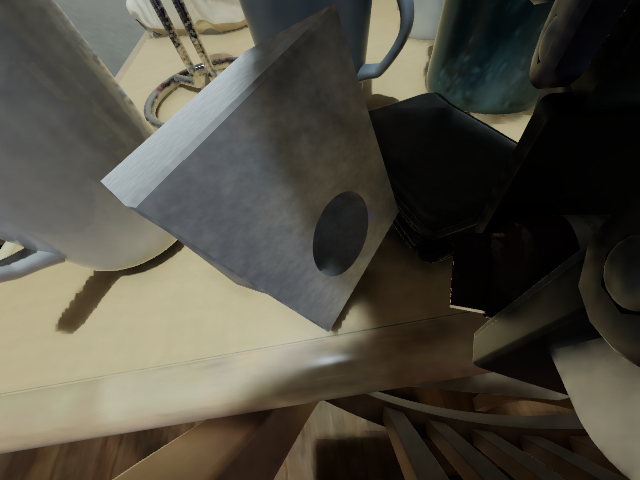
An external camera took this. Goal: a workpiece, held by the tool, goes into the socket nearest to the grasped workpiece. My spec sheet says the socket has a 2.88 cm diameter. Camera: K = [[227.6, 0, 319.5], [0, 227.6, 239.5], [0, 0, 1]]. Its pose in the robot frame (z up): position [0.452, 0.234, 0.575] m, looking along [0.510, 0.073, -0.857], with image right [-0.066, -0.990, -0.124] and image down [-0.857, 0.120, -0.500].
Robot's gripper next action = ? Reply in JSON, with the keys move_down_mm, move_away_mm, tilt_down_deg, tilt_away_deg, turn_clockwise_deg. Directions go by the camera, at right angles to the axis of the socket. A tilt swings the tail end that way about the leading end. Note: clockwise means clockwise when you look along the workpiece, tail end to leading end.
{"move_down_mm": -0.1, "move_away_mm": -0.5, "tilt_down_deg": 14, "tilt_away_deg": -10, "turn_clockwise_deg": 0}

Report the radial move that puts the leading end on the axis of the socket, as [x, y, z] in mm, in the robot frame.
[0.0, 0.2, 0.5]

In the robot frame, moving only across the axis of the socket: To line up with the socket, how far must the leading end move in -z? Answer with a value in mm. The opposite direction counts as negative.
-0.5

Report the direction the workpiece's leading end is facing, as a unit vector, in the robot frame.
[0.35, 0.89, -0.29]

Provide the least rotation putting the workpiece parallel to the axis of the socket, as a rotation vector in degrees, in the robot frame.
[-5, -3, -16]
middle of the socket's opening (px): (343, 235)
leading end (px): (451, 270)
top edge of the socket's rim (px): (357, 193)
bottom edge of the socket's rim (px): (330, 276)
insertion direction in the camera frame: [-0.72, -0.26, 0.65]
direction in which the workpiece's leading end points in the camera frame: [-0.87, -0.05, 0.50]
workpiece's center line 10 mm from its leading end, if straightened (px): (503, 286)
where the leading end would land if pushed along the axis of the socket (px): (344, 236)
